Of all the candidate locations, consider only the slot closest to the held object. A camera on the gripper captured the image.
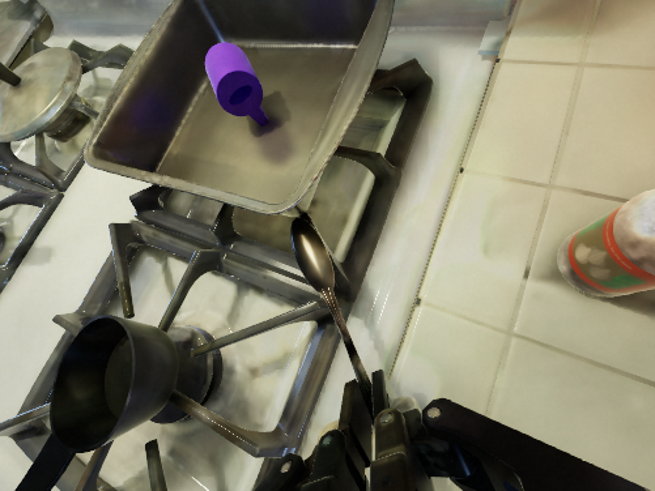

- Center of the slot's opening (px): (240,95)
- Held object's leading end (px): (295,218)
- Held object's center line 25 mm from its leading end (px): (308,248)
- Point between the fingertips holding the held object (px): (370,390)
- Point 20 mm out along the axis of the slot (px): (247,111)
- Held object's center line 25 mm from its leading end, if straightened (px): (308,247)
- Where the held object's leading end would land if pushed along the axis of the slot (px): (245,107)

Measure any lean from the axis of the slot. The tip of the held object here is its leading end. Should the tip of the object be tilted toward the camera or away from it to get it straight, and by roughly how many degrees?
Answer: Away from the camera, 3°

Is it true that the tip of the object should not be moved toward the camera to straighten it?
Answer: Yes

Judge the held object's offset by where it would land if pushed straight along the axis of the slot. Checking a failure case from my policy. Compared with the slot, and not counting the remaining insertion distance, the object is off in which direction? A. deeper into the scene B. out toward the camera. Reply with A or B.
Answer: A
